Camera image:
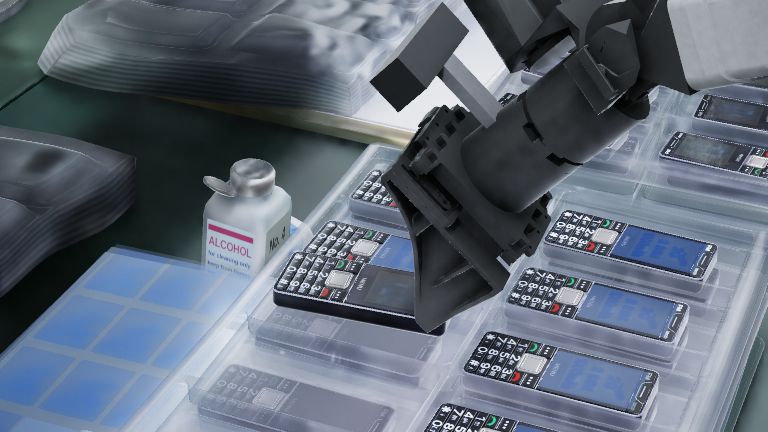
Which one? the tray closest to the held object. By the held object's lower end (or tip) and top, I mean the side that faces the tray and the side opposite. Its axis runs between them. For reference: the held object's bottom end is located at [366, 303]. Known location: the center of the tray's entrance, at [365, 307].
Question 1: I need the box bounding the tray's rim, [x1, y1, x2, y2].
[240, 253, 488, 367]
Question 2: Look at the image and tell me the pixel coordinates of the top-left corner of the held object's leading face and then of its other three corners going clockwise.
[295, 268], [459, 298], [442, 339], [272, 307]
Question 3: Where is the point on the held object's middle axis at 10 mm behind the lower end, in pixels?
[367, 290]
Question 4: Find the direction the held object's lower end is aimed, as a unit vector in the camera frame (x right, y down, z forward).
[-0.04, 0.85, 0.52]
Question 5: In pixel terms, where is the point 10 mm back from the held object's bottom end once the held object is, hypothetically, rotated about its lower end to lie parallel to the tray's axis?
[367, 290]
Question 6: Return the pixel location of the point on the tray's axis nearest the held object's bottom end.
[365, 303]
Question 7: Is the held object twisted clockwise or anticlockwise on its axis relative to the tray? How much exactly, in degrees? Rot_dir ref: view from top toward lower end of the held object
6° anticlockwise
